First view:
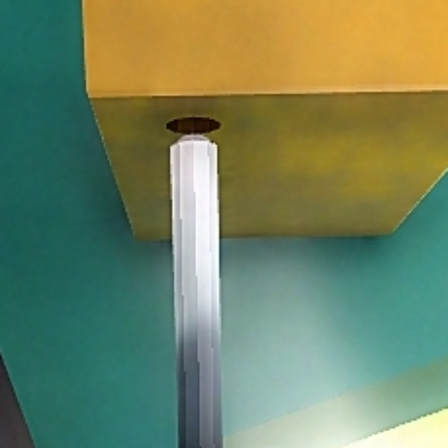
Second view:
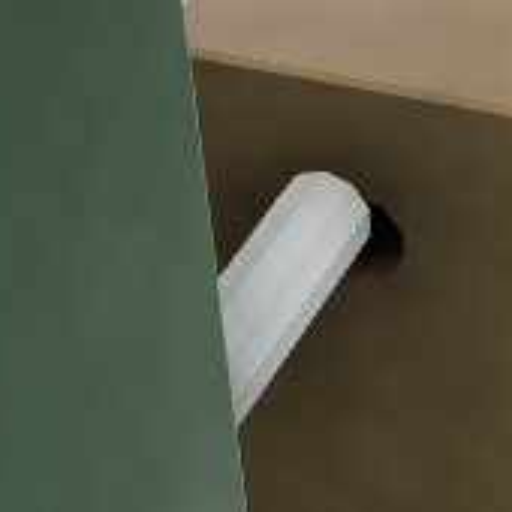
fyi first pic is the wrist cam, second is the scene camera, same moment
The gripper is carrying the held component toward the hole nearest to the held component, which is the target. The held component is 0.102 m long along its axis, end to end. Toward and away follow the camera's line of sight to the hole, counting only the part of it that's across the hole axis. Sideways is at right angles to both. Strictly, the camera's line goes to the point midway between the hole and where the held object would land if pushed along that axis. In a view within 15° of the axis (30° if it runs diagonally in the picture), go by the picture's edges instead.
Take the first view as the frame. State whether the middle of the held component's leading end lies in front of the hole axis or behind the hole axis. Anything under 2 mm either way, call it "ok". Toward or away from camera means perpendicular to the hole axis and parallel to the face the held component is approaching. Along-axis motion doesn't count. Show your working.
The first view: leading end at (193, 139), hole at (193, 125)
The second view: leading end at (332, 204), hole at (353, 237)
Let g be the gap along the axis, d the offset away from the first view's camera, and s the offset to the right in the first view
s ≈ 0.0 mm
In the first view it looks 1.4 mm out along the axis: 0.97 g + 0.26 d = 1.4
In the second view it looks -2.0 mm across the axis (right is positive): 0.46 d + 0.89 s = -2.0
Solving: g = 2.6 mm, d = -4.3 mm
=> in front
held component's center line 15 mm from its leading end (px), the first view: (196, 281)
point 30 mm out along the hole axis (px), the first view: (198, 396)
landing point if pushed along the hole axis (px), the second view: (348, 178)
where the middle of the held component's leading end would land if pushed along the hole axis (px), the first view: (193, 114)
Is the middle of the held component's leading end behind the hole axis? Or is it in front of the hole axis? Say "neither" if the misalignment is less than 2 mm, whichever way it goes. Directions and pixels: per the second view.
in front
